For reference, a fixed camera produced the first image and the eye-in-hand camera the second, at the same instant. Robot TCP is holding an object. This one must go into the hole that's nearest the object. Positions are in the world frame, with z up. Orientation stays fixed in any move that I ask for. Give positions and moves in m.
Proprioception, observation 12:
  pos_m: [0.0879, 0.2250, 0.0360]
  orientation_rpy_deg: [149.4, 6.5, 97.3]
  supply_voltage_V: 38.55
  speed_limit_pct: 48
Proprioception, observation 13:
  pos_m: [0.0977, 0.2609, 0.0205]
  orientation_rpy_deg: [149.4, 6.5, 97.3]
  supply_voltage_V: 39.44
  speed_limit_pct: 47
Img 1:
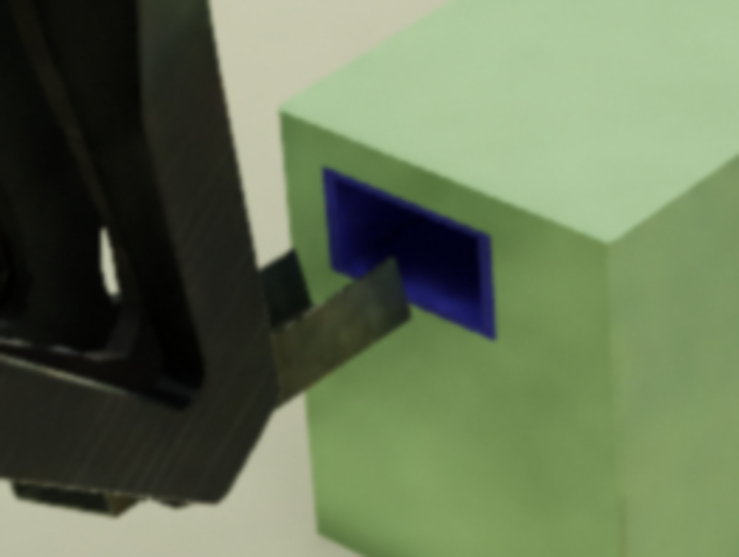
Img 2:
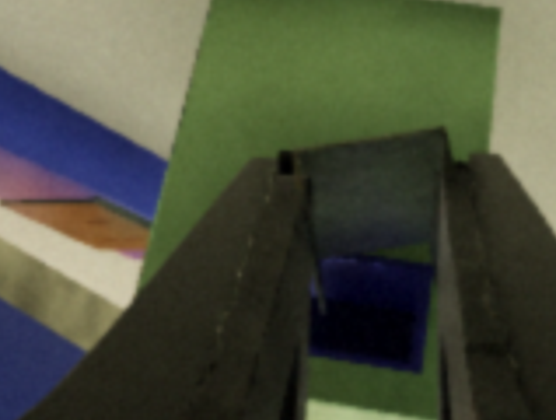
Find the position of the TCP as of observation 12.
[0.0879, 0.2250, 0.0360]
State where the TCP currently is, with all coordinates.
[0.0977, 0.2609, 0.0205]
